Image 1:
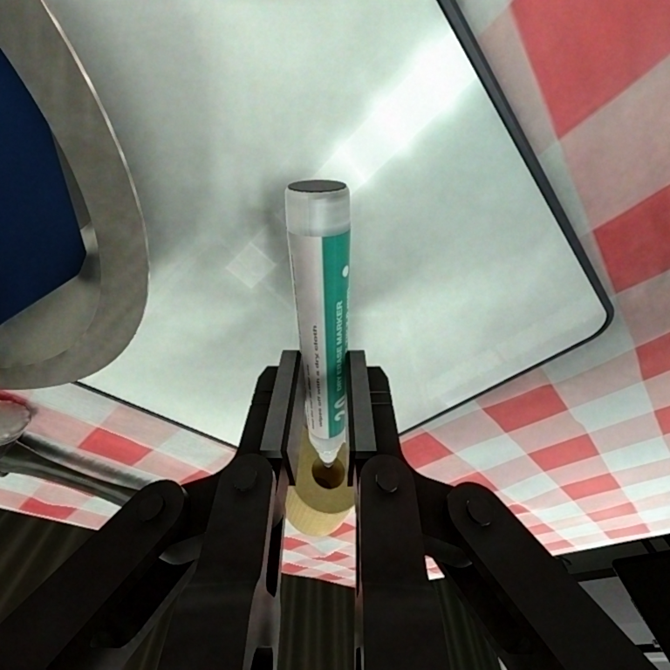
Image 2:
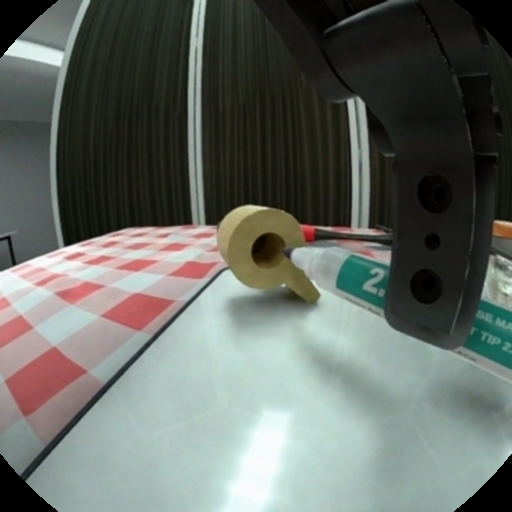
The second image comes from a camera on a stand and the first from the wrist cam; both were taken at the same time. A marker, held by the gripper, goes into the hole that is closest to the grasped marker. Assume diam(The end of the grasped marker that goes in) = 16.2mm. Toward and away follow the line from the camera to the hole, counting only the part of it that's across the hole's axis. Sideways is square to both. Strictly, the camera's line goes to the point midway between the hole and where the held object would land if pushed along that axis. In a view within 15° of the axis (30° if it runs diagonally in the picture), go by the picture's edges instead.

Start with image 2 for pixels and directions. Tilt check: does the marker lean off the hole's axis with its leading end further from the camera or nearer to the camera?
nearer
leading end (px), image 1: (328, 465)
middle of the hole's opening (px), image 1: (328, 471)
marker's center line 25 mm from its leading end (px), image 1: (327, 436)
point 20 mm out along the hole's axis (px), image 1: (337, 452)
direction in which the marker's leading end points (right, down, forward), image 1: [0.01, 0.80, 0.61]
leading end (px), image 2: (283, 250)
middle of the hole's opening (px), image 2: (269, 251)
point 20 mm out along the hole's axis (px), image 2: (287, 262)
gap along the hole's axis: 1.1 cm
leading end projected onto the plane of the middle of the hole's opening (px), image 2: (273, 245)
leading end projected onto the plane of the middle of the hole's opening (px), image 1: (323, 475)
